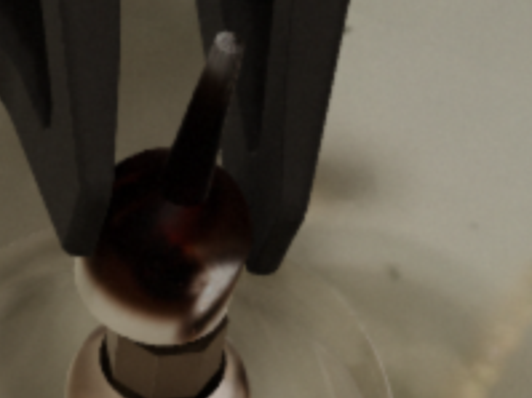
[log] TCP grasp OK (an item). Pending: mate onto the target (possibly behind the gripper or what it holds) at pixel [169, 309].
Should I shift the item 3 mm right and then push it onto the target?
No. Swing the item's top 6.9° left, pivoting on its lower end. Then make that move, and push it straight on.
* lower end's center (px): (150, 287)
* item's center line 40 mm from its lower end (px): (225, 58)
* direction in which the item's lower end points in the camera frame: [-0.22, 0.54, 0.81]
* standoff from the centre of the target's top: 4 mm
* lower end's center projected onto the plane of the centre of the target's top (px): (147, 307)
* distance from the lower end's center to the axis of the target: 3 mm
